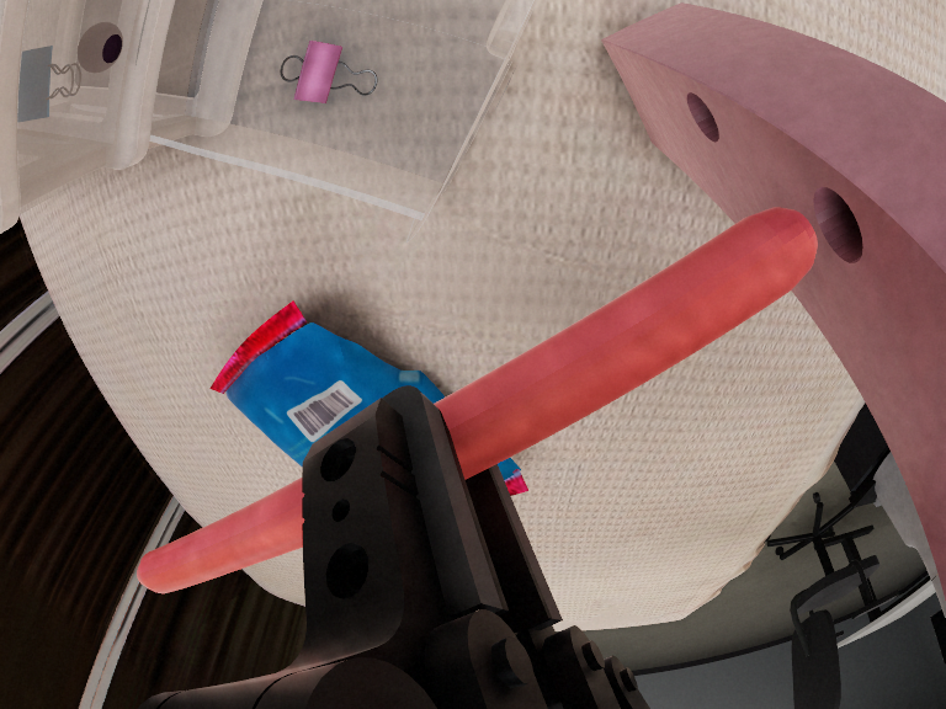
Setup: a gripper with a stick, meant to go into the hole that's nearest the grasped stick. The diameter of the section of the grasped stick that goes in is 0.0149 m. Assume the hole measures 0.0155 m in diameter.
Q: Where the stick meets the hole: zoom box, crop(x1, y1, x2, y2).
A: crop(566, 50, 946, 430)
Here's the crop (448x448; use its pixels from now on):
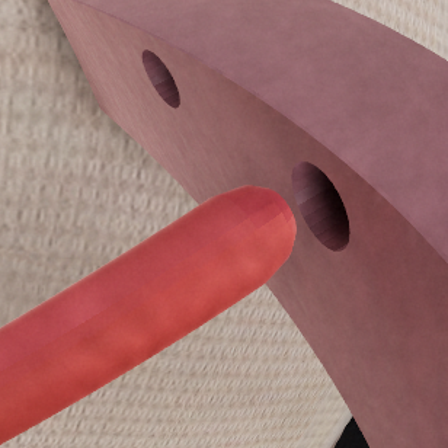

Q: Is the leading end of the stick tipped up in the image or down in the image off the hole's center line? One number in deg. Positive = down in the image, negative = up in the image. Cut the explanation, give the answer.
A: -3

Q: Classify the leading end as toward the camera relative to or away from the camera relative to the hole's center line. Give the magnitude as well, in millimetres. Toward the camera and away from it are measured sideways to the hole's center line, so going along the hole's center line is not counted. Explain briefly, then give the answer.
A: Leading end at (276, 215), hole at (319, 206)
Gap along the axis ≈ 9.6 mm
Pushed straight in, it lands at (318, 191)
Its miss has a component of 6.3 px toward the camera
Scale that way ≈ 2.79 px/mm
Offset = 6.3 / 2.79 = 2.3 mm
So: Toward, 2.3 mm

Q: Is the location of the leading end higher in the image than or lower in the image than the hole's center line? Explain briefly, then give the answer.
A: Leading end at (276, 215), hole at (319, 206)
Gap along the axis ≈ 9.6 mm
Pushed straight in, it lands at (318, 191)
Its miss has a component of 13.6 px up in the image
Scale that way ≈ 6.43 px/mm
Offset = 13.6 / 6.43 = 2.1 mm
So: Higher

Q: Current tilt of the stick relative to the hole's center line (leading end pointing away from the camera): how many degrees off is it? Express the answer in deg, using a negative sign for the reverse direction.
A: 11

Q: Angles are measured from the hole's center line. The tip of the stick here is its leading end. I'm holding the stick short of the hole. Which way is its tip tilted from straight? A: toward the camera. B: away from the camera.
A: B
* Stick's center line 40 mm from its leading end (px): (66, 344)
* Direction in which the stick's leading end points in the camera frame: [0.85, -0.49, -0.20]
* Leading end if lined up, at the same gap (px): (277, 230)
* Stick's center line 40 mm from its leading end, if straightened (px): (57, 330)
